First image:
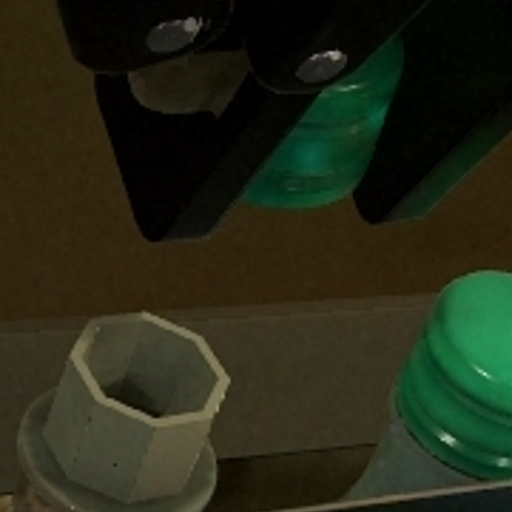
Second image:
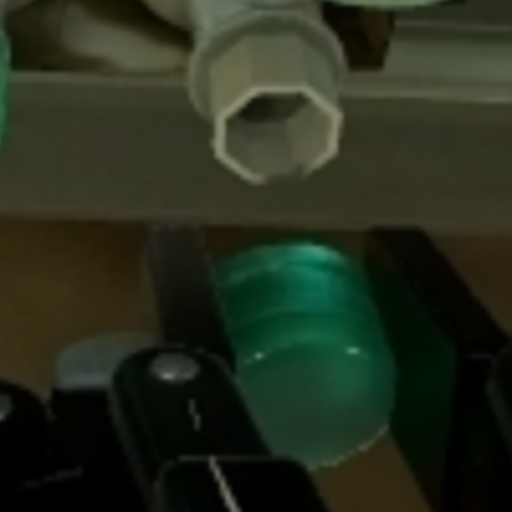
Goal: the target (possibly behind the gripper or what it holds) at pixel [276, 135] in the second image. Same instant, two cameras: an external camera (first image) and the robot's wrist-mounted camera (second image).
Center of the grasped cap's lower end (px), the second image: (278, 310)
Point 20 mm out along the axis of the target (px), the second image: (293, 224)
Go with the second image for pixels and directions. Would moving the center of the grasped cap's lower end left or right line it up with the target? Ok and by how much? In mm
Right, 4.0 mm
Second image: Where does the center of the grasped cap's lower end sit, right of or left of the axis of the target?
Left
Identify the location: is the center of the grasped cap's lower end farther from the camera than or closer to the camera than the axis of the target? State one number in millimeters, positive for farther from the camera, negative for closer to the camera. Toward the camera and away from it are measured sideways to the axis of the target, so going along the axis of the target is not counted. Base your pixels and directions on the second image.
0.3
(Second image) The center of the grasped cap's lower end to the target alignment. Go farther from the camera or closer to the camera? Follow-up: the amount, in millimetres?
Closer, 0.3 mm
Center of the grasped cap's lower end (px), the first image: (259, 138)
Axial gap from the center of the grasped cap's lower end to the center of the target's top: 35.4 mm
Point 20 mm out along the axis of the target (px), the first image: (196, 247)
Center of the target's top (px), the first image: (151, 367)
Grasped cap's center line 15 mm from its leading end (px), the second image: (296, 399)
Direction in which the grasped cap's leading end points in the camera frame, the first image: [-0.28, 0.70, 0.65]
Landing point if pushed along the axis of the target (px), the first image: (175, 357)
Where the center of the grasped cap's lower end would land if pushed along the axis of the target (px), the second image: (251, 141)
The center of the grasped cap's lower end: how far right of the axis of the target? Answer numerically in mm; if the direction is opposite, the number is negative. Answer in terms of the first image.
2.3
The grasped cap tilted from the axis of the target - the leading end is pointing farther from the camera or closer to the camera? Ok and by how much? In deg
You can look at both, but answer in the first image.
Farther, 1 degree
